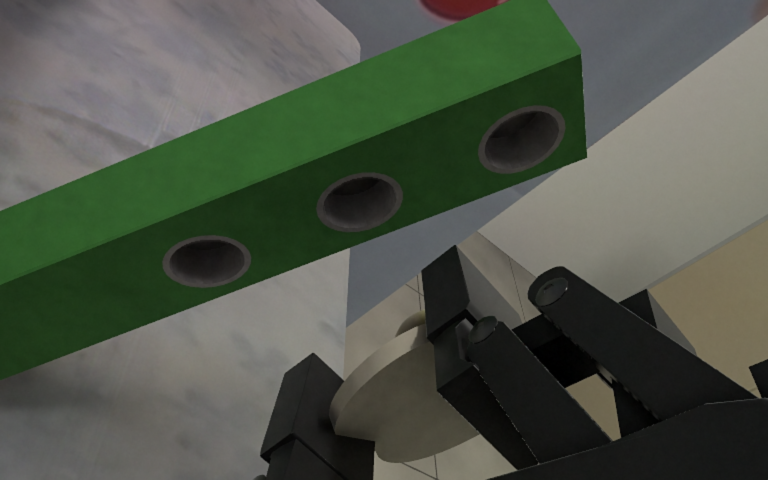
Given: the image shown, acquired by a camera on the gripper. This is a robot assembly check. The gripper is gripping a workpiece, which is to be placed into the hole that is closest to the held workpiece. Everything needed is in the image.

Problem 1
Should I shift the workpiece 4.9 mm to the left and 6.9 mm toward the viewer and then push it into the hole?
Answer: No. Swing the workpiece's back end 8° to the left, pivoting on its leading end. Then make that move, and slide it straight in.

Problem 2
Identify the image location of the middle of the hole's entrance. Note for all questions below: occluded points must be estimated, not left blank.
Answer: (360,203)

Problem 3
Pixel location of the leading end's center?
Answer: (420,320)

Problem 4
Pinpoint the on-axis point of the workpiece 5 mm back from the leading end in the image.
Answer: (430,342)

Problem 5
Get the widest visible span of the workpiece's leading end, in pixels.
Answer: 58

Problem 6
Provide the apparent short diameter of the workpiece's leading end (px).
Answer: 28

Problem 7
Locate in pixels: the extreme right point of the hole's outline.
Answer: (396,193)

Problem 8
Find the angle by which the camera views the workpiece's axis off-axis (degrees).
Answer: 62

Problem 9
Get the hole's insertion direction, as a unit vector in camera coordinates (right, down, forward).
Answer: [-0.22, -0.77, 0.60]

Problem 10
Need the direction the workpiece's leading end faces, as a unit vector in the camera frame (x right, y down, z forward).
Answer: [-0.36, -0.72, 0.59]

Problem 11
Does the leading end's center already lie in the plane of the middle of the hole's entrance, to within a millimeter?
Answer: No

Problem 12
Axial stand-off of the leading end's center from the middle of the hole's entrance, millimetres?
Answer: 25.3 mm

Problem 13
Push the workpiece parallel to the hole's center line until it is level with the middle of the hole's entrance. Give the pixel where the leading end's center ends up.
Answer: (389,217)

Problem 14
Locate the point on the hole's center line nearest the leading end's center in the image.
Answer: (388,309)
